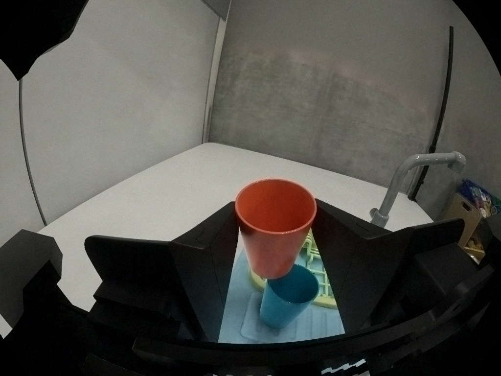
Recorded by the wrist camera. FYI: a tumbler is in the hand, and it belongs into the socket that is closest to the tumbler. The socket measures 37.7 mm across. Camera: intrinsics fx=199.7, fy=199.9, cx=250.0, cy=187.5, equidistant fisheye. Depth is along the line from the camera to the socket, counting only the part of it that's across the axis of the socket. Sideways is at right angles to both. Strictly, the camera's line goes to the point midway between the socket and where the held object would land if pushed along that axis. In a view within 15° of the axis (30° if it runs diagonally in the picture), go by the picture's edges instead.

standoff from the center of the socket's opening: 16.7 mm
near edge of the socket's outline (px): (287, 301)
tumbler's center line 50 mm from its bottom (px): (275, 206)
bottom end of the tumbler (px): (271, 259)
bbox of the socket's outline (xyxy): [269, 263, 318, 303]
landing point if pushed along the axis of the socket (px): (265, 275)
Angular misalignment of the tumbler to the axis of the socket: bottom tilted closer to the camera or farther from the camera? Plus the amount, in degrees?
farther, 15 degrees
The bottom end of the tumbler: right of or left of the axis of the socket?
left
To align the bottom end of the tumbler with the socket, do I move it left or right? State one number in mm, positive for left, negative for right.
-21.5
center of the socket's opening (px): (294, 282)
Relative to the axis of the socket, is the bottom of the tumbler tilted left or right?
right
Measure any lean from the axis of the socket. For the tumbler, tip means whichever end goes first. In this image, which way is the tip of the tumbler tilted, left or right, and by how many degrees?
Right, 5 degrees
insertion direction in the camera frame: [-0.17, 0.89, 0.42]
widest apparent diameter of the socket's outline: 51 px
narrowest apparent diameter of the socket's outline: 37 px
